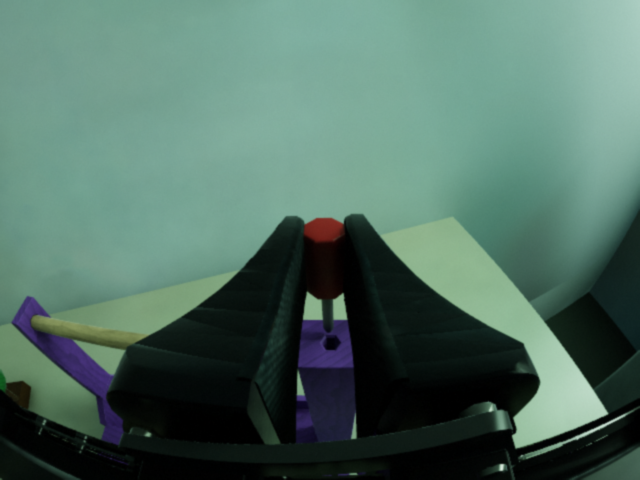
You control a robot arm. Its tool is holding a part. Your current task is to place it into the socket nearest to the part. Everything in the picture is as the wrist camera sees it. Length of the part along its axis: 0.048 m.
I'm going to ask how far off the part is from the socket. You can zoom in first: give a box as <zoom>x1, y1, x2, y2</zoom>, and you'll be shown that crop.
<zoom>280, 250, 380, 350</zoom>
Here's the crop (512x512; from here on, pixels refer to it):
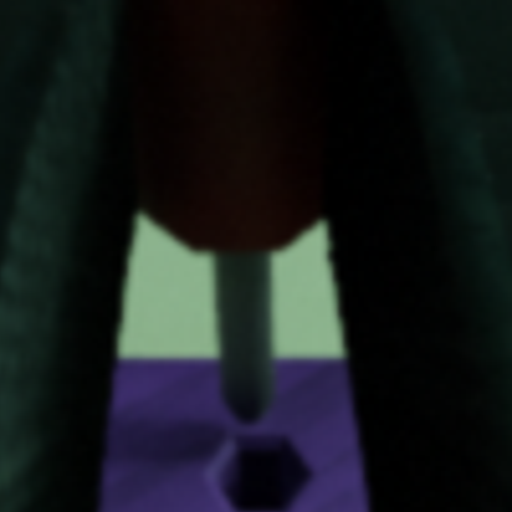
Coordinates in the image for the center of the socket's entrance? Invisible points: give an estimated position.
(257, 474)
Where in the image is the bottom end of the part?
(249, 414)
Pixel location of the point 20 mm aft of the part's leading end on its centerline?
(240, 233)
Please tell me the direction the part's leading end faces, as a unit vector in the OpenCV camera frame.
[0.05, 0.81, 0.58]
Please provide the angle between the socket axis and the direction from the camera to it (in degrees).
29.8 degrees
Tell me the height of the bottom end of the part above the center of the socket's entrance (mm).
1.9 mm
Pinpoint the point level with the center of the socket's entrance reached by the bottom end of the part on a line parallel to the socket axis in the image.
(250, 427)
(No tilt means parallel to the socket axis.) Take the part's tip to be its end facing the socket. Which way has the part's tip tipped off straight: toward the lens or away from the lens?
Toward the lens, by 5.8°.
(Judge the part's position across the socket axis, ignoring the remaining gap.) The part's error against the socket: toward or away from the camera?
Away
